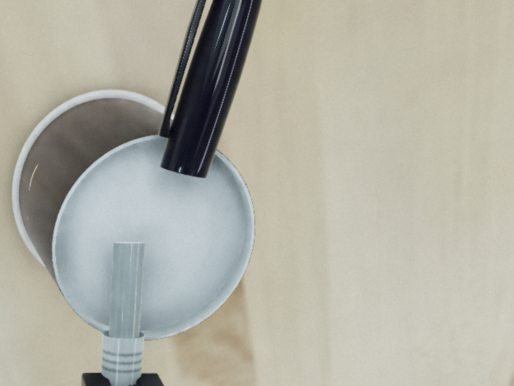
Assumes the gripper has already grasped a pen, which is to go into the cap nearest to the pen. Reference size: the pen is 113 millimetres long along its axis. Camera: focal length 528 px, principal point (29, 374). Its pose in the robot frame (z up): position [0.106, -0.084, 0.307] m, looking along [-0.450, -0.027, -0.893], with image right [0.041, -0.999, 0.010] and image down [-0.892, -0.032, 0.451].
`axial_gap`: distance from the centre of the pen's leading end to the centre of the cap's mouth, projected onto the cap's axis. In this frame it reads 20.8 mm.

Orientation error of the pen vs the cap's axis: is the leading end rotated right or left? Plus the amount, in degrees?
14° left
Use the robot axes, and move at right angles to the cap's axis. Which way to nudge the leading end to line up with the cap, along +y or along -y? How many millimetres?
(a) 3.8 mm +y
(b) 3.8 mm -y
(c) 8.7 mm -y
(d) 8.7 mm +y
c
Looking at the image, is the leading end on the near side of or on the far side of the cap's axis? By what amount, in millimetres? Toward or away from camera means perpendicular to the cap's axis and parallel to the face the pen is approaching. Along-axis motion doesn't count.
Can't tell exactly from this view: probably between 10.0 mm to the near side and 8.0 mm to the far side. I'd look again from closer, or from another side.
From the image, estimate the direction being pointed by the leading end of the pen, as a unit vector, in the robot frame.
[0.99, 0.03, -0.16]
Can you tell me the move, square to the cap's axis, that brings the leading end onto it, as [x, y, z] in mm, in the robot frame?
[-1.4, -8.7, -0.3]
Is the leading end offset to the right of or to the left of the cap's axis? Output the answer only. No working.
Left
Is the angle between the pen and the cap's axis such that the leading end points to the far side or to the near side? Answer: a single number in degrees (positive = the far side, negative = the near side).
7
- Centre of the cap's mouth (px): (182, 172)
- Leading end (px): (129, 242)
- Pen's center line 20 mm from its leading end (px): (125, 312)
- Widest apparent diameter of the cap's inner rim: 39 px
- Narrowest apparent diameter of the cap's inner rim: 2 px
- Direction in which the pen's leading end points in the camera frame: [0.00, -0.95, -0.30]
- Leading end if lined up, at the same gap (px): (158, 248)
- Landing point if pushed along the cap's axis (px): (151, 165)
